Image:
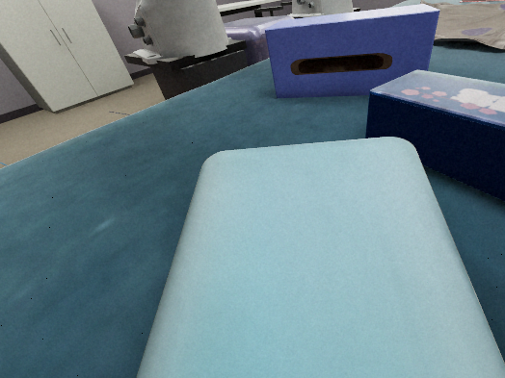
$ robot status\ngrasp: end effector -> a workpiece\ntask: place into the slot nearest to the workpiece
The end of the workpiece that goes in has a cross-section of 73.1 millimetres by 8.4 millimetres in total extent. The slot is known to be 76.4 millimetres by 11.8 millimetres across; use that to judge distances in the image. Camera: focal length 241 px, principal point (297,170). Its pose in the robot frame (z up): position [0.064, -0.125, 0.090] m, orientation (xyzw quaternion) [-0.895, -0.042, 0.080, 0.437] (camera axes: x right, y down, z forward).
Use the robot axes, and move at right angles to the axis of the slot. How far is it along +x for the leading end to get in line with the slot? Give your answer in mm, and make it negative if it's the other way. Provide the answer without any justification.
3.5
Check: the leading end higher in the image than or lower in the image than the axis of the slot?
Higher
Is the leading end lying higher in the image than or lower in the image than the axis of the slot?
Higher
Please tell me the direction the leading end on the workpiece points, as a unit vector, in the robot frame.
[-0.13, 0.96, 0.25]
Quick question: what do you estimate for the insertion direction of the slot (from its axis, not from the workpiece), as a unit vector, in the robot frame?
[0.04, 1.00, 0.00]
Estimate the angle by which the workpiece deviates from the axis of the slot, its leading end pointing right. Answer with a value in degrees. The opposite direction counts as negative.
-11
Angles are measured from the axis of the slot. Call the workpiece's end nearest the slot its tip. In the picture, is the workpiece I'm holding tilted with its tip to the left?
Yes
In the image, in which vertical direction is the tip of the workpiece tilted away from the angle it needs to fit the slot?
Up
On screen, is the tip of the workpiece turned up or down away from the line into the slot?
up
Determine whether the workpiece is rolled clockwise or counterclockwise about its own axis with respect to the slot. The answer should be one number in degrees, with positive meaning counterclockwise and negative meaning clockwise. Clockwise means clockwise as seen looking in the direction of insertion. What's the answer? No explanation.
-1
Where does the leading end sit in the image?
(303,146)
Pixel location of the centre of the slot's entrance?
(339,64)
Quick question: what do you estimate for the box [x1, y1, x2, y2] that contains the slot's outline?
[298, 54, 383, 73]
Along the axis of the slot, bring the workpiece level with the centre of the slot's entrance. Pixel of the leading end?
(335,47)
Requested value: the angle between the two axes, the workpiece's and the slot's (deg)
18
